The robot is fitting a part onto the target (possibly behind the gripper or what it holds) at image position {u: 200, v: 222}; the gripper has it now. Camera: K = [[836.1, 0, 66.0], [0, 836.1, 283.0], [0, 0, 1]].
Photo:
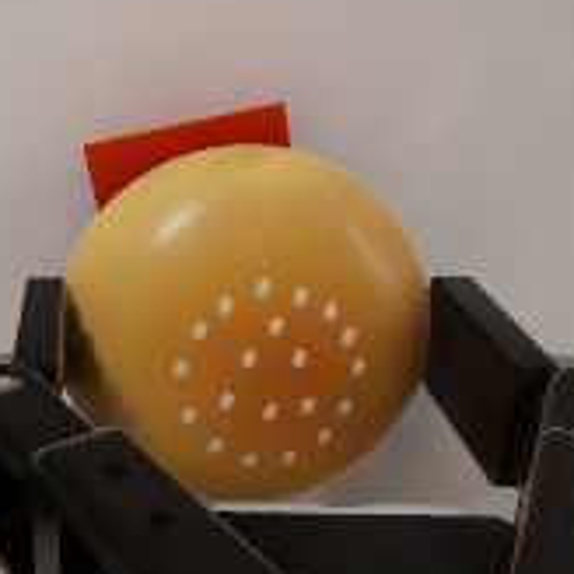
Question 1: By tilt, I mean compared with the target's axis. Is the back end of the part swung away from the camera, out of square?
No
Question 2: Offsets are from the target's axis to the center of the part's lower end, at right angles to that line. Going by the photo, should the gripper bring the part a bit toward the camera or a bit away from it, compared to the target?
A bit toward the camera, 21.6 mm.
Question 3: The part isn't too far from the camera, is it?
Yes, it is.
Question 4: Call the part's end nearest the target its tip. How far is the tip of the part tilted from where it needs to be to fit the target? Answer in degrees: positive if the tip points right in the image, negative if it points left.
-4°
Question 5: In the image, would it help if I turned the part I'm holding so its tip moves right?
Yes
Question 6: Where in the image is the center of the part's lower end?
(238, 330)
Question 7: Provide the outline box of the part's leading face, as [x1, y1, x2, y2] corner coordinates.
[54, 144, 424, 496]
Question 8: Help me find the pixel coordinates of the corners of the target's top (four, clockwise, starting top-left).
(80, 144), (287, 99), (312, 295), (123, 330)
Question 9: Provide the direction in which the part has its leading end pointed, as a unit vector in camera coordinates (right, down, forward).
[0.02, -0.26, 0.97]
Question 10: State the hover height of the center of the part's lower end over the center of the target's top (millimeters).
8.1
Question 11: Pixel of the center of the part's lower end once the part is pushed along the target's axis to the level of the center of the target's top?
(233, 313)
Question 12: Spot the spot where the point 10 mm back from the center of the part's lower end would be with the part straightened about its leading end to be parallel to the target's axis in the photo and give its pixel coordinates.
(246, 353)
